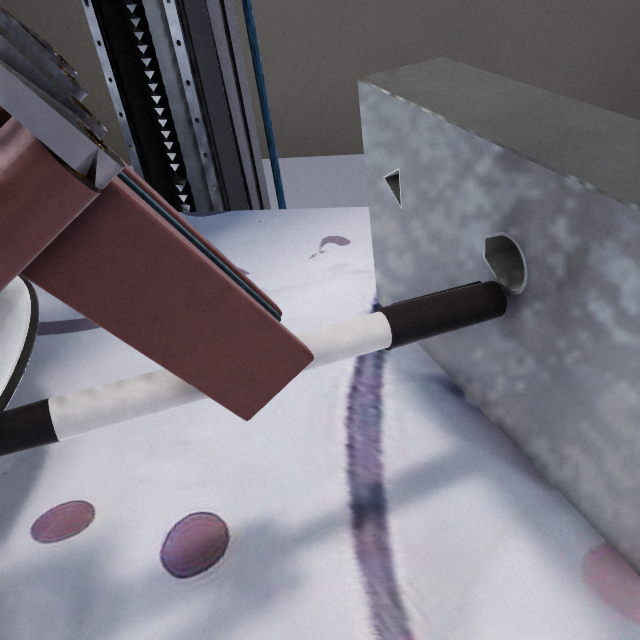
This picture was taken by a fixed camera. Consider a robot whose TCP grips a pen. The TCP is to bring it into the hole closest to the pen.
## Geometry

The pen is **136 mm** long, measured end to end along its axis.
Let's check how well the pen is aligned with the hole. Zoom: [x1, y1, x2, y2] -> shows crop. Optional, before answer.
[330, 160, 570, 400]
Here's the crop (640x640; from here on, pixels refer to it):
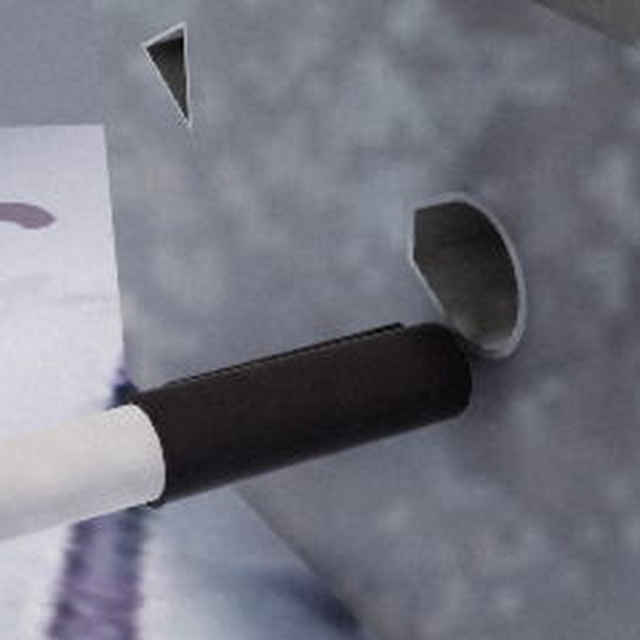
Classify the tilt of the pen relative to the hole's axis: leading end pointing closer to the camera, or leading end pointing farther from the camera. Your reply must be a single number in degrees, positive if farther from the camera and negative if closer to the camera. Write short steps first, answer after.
Leading end at (440, 363)
30 mm back along its center line: (174, 436)
If it were straight, that would be at (173, 459)
The difference has a component of 7.4 px closer to the camera
At about 3.66 px/mm, that's 7.4 / 3.66 = 2.0 mm
Its back end leans asin(2.0 / 30) = 4° that way, so its leading end points farther from the camera
=> 4
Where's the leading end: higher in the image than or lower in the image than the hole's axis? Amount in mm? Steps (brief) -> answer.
Leading end at (440, 363), hole at (464, 270)
Gap along the axis ≈ 2.0 mm
Pushed straight in, it lands at (457, 357)
Its miss has a component of 80.4 px down in the image
Scale that way ≈ 10.18 px/mm
Offset = 80.4 / 10.18 = 7.9 mm
=> Lower, 7.9 mm
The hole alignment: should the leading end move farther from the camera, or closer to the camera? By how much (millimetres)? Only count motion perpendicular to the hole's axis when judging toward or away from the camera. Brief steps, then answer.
Leading end at (440, 363), hole at (464, 270)
Gap along the axis ≈ 2.0 mm
Pushed straight in, it lands at (457, 357)
Its miss has a component of 36.3 px farther from the camera
Scale that way ≈ 5.36 px/mm
Offset = 36.3 / 5.36 = 6.8 mm
=> Closer, 6.8 mm
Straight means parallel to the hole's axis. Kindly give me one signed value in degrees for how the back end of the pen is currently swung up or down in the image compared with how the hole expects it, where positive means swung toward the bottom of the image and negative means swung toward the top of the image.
-4°
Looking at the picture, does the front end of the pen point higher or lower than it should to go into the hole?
lower
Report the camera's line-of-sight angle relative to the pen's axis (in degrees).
57 degrees
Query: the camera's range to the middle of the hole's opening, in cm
17.1 cm
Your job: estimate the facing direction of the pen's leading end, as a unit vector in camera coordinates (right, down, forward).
[0.92, -0.24, 0.31]
